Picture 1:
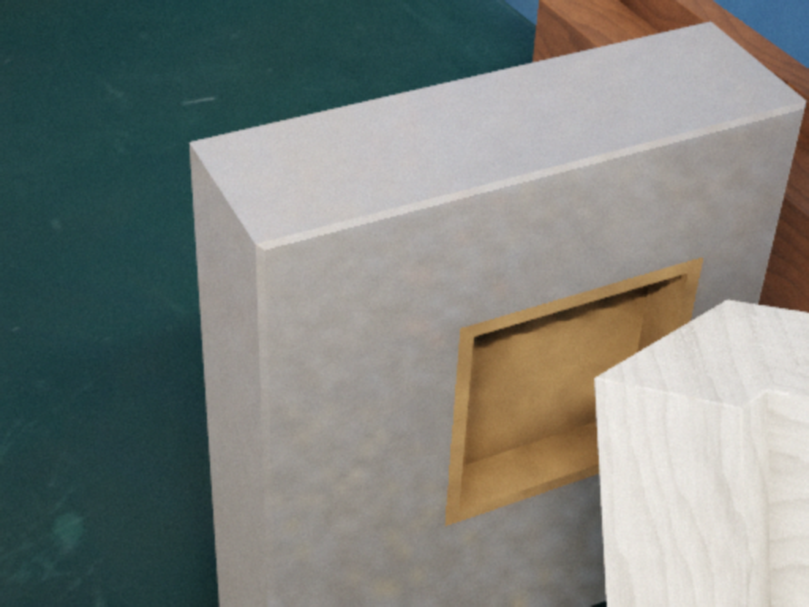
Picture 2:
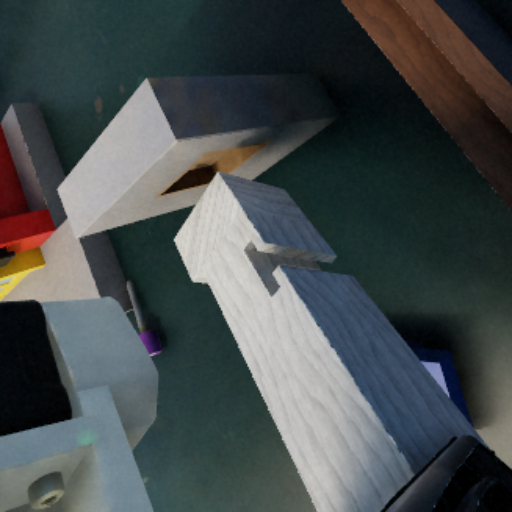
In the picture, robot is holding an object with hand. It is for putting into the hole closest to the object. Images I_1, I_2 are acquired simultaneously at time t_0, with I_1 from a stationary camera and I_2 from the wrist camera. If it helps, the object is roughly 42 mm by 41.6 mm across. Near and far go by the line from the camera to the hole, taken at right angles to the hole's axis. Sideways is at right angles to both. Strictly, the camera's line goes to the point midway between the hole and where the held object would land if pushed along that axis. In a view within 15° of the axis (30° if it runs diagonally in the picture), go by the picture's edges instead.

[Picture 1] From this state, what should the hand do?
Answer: Swing the object's back end 32° left and 3° farther from the camera, pivoting on its leading end. Roll it 8° counterclockwise, as seen from its back end. Shift the object 6.9 mm left and 4.2 mm farther from the camera. Then push it straight in.
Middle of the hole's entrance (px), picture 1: [570, 395]
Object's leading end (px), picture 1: [668, 451]
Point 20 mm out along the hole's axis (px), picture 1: [628, 467]
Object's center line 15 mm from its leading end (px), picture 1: [747, 470]
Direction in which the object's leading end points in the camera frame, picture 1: [-0.76, -0.14, 0.64]
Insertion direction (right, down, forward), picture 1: [-0.43, -0.59, 0.68]
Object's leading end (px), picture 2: [230, 213]
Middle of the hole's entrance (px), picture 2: [213, 169]
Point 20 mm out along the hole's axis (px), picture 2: [231, 204]
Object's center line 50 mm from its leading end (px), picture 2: [280, 297]
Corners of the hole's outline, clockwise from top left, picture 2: [159, 195], [207, 154], [267, 143], [218, 181]
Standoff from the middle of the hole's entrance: 25.1 mm
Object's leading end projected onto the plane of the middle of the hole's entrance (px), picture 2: [207, 168]
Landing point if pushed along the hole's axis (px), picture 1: [591, 360]
